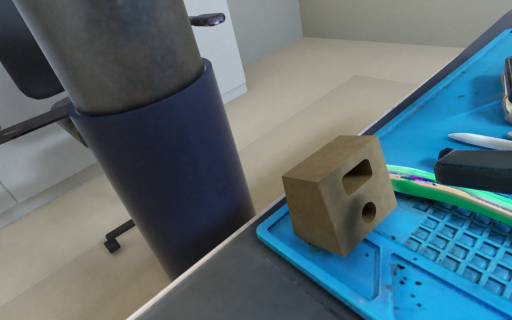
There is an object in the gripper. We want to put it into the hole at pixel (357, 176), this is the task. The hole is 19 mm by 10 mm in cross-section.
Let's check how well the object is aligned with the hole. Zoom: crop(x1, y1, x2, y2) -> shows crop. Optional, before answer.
crop(252, 10, 512, 270)
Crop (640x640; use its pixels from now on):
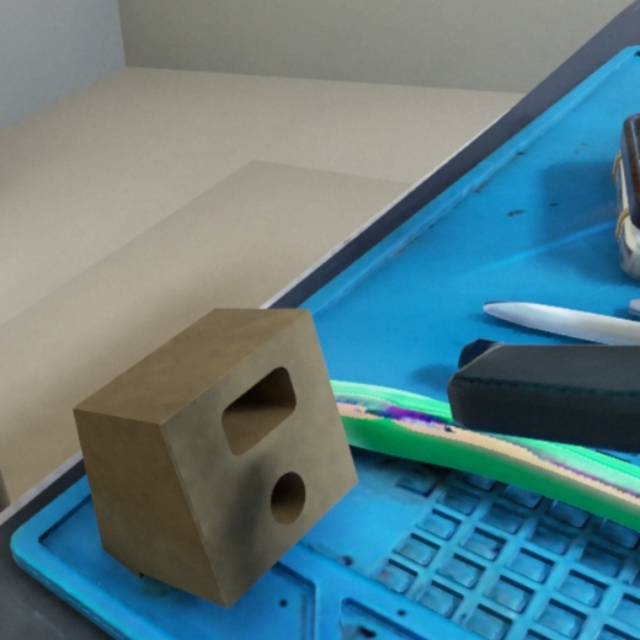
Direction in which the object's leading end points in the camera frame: [-0.64, -0.02, 0.76]
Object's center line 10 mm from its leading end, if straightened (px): (535, 397)
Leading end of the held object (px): (457, 390)

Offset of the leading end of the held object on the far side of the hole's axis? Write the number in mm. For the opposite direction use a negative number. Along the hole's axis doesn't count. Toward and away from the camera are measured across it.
0.6

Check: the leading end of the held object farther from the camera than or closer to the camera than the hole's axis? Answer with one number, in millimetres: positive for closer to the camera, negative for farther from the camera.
-0.6
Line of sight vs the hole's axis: 51 degrees

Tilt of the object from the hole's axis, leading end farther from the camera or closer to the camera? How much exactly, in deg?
7 degrees closer

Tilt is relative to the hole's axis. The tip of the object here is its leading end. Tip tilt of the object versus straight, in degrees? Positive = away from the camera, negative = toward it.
-7°
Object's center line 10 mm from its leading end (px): (539, 393)

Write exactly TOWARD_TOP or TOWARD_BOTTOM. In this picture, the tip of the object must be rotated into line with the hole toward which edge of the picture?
TOWARD_TOP

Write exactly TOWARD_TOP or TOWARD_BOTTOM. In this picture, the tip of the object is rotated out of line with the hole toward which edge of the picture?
TOWARD_BOTTOM

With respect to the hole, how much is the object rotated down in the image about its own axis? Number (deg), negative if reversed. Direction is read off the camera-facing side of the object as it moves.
-5

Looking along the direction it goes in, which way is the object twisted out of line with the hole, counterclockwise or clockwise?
It's twisted 5° clockwise out of line.
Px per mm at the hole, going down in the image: 5.7
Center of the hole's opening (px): (260, 410)
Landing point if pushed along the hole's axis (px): (266, 373)
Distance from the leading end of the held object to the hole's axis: 6.7 mm
